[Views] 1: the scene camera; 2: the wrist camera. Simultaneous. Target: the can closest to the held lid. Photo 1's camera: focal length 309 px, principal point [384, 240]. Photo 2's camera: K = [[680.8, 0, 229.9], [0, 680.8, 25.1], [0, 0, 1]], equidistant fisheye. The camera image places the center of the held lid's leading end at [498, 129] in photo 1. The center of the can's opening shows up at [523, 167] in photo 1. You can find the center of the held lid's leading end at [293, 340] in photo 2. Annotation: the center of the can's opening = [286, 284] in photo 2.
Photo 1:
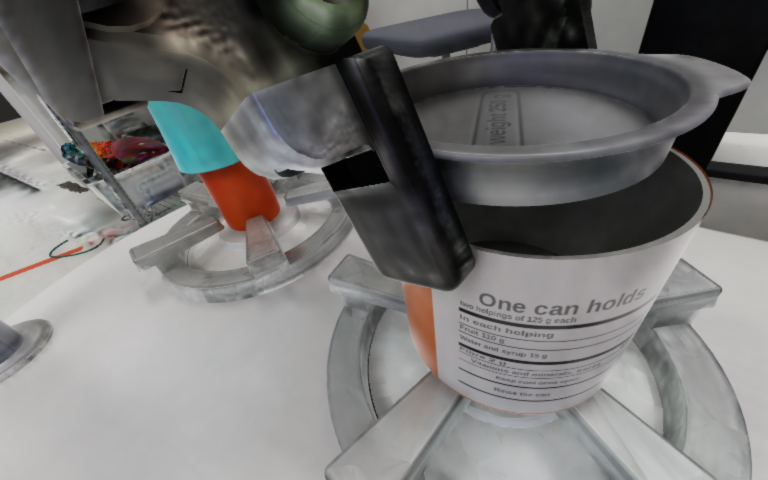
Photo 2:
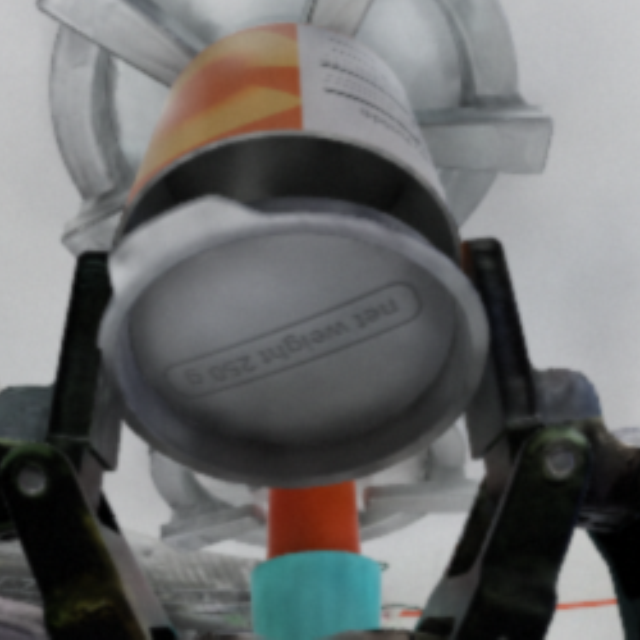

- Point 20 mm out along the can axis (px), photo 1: [536, 72]
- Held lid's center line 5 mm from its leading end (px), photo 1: [500, 107]
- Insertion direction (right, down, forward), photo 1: [0.15, 0.78, 0.61]
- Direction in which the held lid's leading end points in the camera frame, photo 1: [0.13, 0.76, 0.64]
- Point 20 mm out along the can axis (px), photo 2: [286, 363]
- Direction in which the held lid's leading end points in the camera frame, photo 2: [0.06, -0.27, 0.96]
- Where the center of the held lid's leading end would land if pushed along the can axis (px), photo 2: [292, 309]
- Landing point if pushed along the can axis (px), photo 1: [495, 164]

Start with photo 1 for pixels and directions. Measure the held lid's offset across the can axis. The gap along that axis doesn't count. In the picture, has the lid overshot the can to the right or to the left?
It has overshot to the left.

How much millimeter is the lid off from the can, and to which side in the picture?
6.2 mm to the left

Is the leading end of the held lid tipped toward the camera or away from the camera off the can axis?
Away

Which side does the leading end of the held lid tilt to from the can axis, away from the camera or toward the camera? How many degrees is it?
2° away

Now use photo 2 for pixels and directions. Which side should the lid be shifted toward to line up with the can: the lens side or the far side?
the lens side

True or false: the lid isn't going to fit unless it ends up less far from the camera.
True
